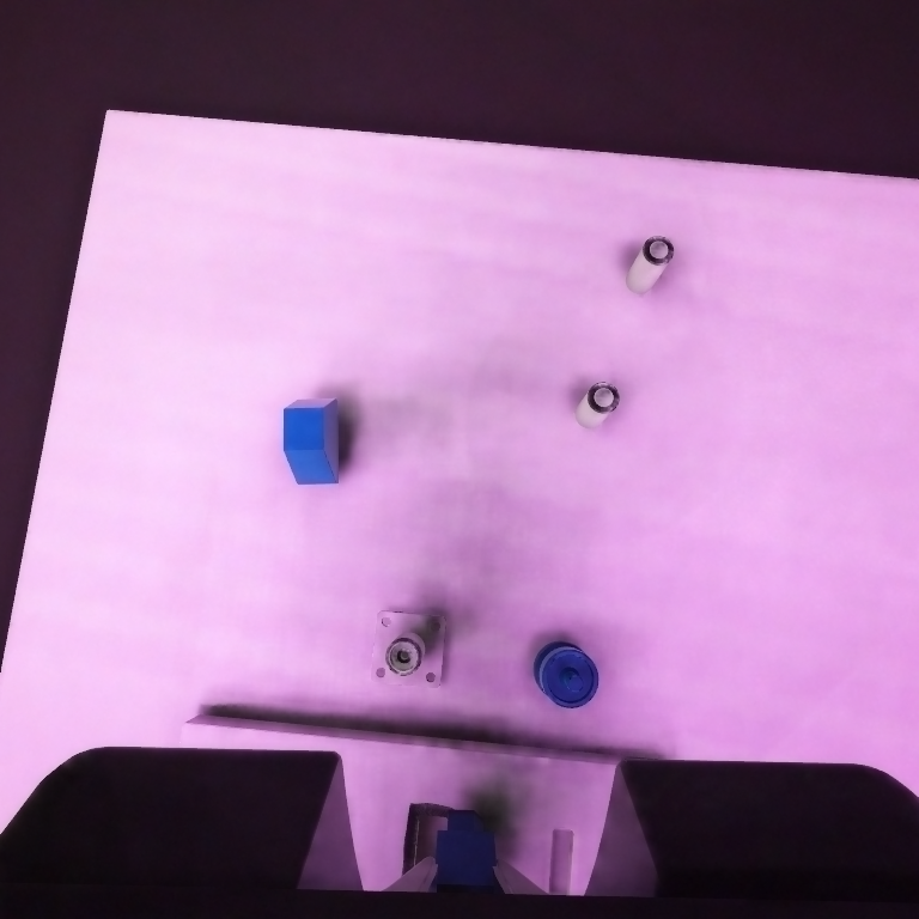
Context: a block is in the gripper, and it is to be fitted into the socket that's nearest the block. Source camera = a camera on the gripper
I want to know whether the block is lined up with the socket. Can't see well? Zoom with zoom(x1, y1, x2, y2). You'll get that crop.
zoom(360, 719, 560, 919)
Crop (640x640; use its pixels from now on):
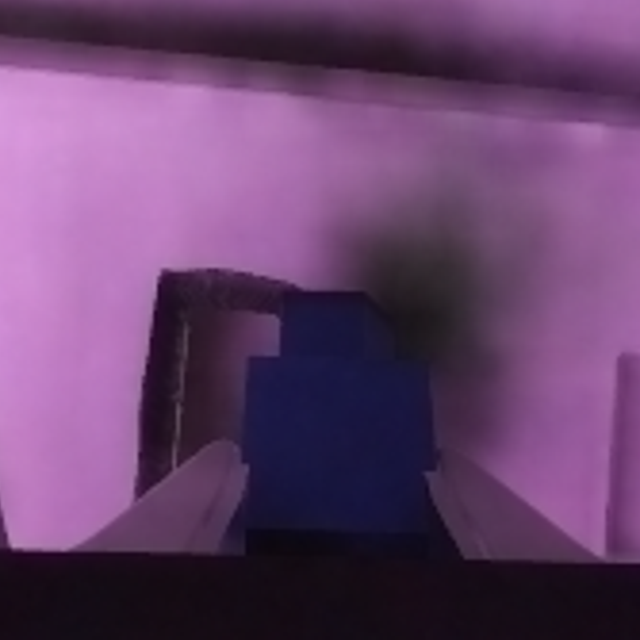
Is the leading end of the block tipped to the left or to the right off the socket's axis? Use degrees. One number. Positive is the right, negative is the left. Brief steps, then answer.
Leading end at (335, 401)
10 mm back along its center line: (334, 501)
If it were straight, that would be at (336, 461)
The difference has a component of 0.4 px to the left
At about 15.24 px/mm, that's 0.4 / 15.24 = 0.0 mm
Its rear end leans asin(0.0 / 10) = 0° that way
=> 0
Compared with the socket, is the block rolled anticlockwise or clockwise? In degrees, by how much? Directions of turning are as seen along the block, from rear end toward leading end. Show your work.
Across its leading end, its midline runs from (279, 400) to (391, 403)
Matched to the socket, that would run from (279, 396) to (390, 406)
So it's rolled about 4° anticlockwise
=> Anticlockwise, 4 degrees
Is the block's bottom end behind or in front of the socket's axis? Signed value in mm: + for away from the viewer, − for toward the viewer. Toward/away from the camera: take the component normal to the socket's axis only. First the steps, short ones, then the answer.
Leading end at (335, 401), socket at (241, 447)
Gap along the axis ≈ 3.9 mm
Pushed straight in, it lands at (334, 380)
Its miss has a component of 69.7 px toward the viewer
Scale that way ≈ 15.0 px/mm
Offset = 69.7 / 15.0 = 4.6 mm
=> -4.6
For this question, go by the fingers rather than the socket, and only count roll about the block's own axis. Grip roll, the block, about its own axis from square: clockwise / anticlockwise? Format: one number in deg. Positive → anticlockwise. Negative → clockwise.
-1
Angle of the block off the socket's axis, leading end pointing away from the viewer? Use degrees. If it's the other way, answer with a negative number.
-15
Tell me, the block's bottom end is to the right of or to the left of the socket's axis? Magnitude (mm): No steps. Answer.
Right, 6.5 mm
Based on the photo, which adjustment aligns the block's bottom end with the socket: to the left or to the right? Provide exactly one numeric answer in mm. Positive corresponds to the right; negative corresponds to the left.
-6.5
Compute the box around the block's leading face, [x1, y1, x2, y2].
[276, 289, 393, 512]
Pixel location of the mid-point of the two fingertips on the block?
(325, 505)
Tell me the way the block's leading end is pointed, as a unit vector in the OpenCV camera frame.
[0.01, -0.10, 0.99]
